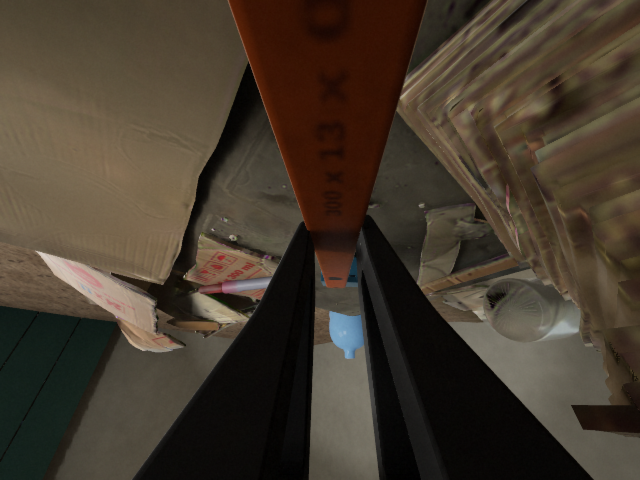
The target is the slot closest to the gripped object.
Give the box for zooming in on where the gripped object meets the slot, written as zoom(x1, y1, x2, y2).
zoom(280, 230, 380, 330)
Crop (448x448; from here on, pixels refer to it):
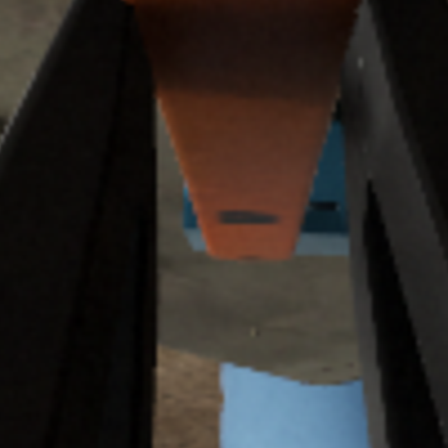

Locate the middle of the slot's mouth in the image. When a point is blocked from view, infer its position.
[297, 205]

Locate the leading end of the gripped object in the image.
[250, 259]

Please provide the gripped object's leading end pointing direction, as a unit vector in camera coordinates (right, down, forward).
[0.07, 0.31, 0.95]

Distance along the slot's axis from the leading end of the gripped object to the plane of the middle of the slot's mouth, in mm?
Hard to tell from nearly end-on: about 0 to 19 mm. A side view would settle it.

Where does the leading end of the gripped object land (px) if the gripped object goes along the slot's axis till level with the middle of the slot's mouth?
[251, 259]

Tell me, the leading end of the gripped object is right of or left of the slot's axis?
left

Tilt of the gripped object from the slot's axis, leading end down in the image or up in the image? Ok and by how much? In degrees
down, 1°

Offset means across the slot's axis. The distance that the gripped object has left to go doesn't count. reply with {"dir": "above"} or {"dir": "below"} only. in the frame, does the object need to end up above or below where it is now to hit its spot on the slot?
{"dir": "above"}

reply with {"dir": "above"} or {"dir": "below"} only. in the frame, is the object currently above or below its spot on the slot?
{"dir": "below"}

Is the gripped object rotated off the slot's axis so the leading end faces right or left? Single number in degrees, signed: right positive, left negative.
0

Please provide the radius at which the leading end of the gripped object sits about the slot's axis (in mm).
13.1 mm

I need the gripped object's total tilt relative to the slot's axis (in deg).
1°
